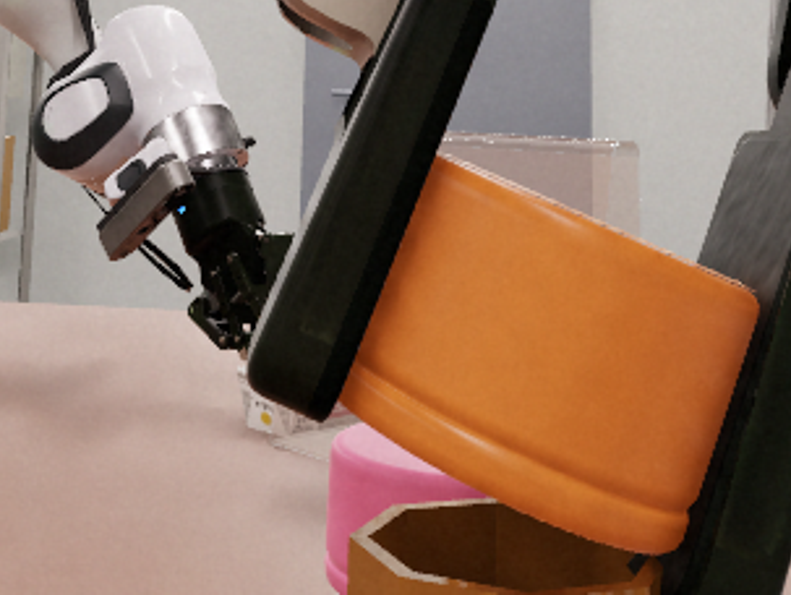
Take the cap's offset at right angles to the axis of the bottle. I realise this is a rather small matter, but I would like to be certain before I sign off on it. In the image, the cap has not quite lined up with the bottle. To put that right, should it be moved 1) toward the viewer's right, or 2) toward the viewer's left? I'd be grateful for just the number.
1
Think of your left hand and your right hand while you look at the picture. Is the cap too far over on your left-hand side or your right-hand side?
It's too far over on the left-hand side.
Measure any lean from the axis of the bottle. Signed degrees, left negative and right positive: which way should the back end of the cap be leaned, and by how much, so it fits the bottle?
-21.5°
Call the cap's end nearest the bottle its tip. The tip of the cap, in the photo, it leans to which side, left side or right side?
left
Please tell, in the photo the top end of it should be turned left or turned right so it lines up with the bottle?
left
